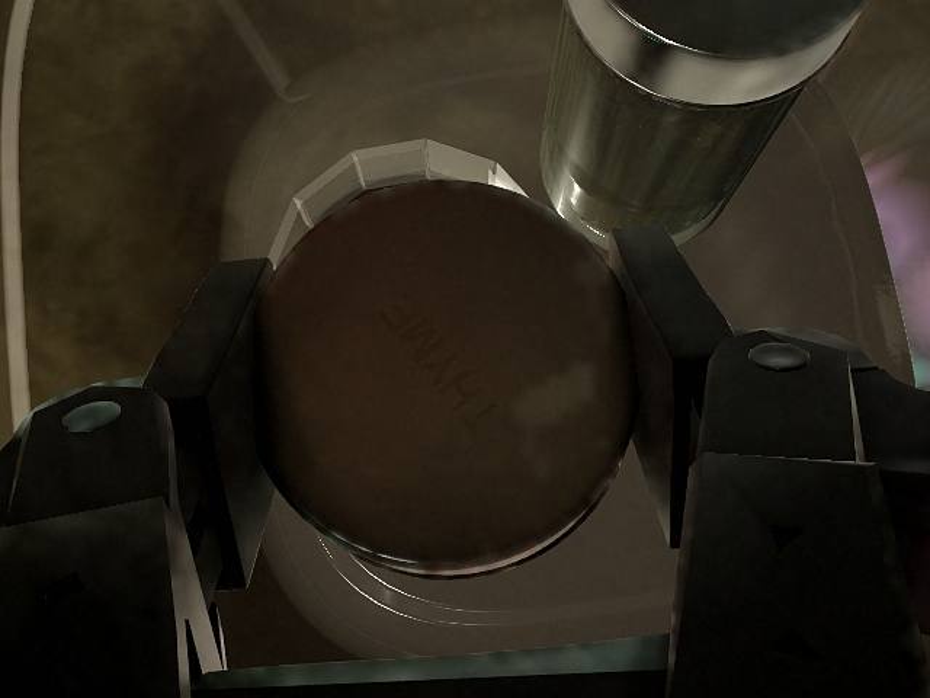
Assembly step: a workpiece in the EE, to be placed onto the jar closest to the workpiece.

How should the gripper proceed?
Tilt the workpiece's upper end 2° right, pivoting on its leading end. Shift the workpiece 5 mm left and 15 mm up in the image. Then slide it straight on.

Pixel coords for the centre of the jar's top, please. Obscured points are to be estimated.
[411, 277]

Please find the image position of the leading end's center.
[447, 391]

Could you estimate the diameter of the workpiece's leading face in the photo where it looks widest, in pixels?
370

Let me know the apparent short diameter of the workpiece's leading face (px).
360

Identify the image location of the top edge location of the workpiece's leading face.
[448, 216]

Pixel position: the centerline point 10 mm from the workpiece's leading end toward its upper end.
[442, 372]

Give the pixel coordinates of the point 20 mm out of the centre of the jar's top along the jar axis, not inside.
[401, 223]

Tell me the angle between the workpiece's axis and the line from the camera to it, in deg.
12

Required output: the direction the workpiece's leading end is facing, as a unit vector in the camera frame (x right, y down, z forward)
[0.05, 0.24, 0.97]

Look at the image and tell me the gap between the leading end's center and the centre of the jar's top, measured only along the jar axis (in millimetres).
3

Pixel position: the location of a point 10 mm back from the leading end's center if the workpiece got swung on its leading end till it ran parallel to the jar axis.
[445, 374]

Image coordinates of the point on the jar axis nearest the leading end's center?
[410, 269]

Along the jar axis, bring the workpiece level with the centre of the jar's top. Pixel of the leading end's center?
[448, 396]
